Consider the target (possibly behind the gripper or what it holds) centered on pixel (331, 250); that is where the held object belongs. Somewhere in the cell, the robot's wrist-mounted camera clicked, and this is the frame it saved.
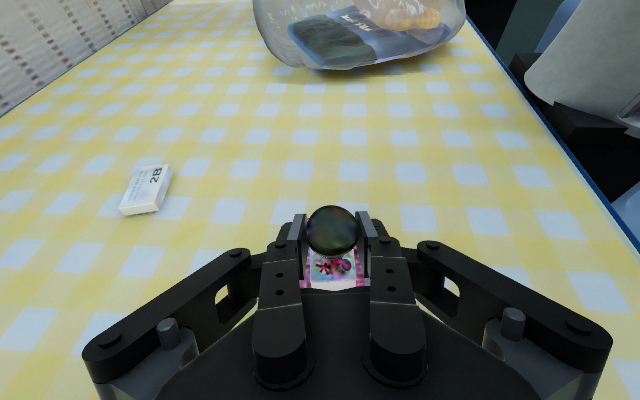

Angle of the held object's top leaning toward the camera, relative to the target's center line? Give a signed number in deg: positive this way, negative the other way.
11
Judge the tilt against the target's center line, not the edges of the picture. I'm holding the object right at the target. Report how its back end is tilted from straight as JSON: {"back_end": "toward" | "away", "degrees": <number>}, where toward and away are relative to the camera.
{"back_end": "toward", "degrees": 11}
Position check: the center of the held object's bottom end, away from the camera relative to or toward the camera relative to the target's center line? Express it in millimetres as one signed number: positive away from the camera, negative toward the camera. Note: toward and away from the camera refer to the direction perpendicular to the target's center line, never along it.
-1.9
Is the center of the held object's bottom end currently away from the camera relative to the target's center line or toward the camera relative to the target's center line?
Toward
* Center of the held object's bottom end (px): (331, 244)
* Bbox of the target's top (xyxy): [309, 224, 357, 281]
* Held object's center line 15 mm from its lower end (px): (331, 235)
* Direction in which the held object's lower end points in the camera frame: [0.05, 0.48, 0.88]
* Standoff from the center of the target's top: 12.2 mm
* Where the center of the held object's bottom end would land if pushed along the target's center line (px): (331, 253)
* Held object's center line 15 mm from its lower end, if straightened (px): (331, 231)
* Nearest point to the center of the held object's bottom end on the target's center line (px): (331, 241)
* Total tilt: 11°
